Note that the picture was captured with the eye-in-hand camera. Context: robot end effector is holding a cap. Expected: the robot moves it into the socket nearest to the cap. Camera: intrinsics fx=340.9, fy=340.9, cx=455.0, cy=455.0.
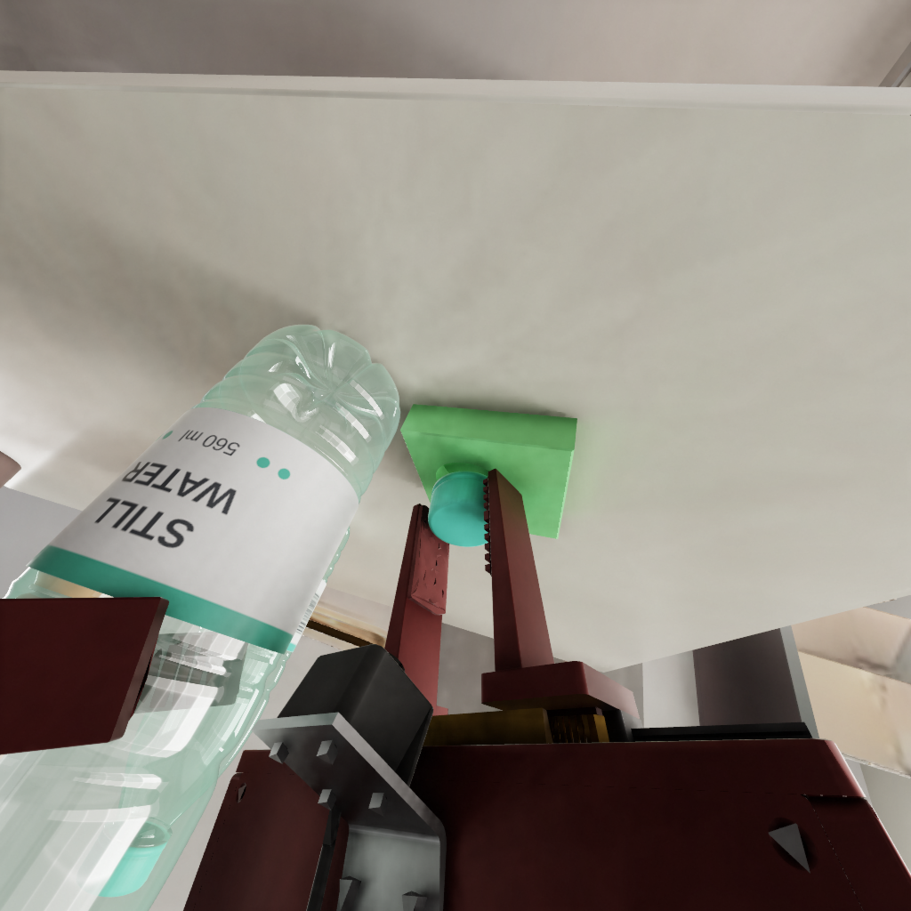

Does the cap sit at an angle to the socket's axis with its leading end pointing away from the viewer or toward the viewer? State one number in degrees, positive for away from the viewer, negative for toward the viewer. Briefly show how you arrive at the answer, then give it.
If it were straight, the cap would be seen about 61° from end-on
It's seen about 47° from end-on
Its tail end leans 61 - 47 = 14° toward the viewer, so its leading end points away from the viewer
So: 14
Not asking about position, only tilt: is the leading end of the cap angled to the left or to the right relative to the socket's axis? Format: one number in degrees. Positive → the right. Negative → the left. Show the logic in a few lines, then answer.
Leading end at [467, 497]
10 mm back along its center line: [465, 513]
If it were straight, that would be at [461, 515]
The difference has a component of 3.1 px to the right
At about 2.23 px/mm, that's 3.1 / 2.23 = 1.4 mm
Its tail end leans asin(1.4 / 10) = 8° that way, so its leading end points to the left
So: -8
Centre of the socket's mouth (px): [470, 484]
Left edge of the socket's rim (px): [435, 474]
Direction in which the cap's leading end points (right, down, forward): [0.10, -0.64, 0.76]
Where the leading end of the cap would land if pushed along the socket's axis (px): [470, 485]
